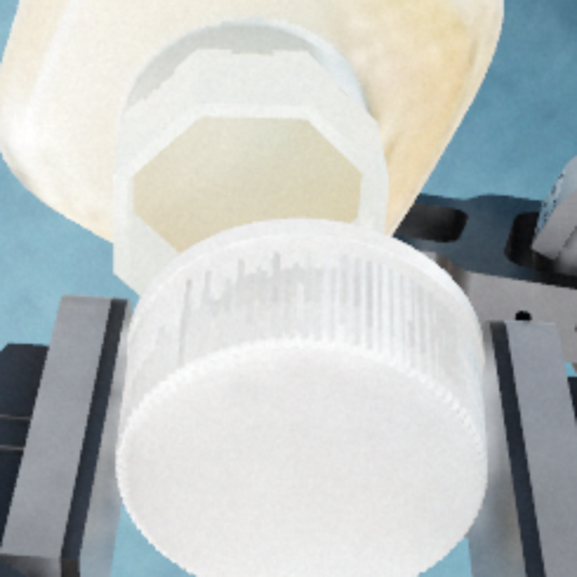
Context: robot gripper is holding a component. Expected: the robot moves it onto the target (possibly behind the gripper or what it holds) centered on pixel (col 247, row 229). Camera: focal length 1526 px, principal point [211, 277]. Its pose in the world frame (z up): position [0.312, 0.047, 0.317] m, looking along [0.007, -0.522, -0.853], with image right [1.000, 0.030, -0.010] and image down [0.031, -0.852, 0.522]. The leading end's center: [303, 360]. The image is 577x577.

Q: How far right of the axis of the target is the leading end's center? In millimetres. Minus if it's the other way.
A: 5.2
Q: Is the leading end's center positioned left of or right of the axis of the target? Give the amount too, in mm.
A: 5.2 mm right
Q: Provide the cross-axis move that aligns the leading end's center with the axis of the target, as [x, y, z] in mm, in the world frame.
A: [-6.0, 8.6, 0.0]
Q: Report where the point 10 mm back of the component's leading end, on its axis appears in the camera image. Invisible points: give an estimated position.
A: [301, 428]
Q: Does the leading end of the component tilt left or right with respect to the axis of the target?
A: Right
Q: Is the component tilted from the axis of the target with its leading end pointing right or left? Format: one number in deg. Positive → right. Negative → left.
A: 4
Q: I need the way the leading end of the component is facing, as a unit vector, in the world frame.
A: [0.06, 0.12, -0.99]
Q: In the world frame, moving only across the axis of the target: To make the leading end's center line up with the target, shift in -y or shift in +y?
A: +y
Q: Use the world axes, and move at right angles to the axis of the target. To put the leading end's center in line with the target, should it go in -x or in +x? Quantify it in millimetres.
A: 6.0 mm -x
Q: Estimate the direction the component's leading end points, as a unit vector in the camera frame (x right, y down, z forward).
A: [0.07, -0.62, 0.78]
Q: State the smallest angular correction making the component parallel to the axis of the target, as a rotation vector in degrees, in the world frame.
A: [-7, 3, 0]
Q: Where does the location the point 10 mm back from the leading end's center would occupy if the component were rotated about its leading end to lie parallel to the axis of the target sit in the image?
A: [307, 418]
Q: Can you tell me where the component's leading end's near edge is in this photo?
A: [297, 216]
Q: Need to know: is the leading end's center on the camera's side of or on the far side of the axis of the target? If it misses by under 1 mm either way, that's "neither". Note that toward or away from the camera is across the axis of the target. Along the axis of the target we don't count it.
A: Far side
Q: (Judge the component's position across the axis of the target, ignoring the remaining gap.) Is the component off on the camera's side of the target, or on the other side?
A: the other side
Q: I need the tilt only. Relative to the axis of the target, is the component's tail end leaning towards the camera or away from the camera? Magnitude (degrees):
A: 7° away
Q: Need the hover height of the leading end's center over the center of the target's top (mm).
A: 12.0
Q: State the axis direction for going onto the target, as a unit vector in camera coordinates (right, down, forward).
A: [0.01, -0.52, 0.85]
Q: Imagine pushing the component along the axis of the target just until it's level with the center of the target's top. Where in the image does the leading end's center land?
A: [299, 298]
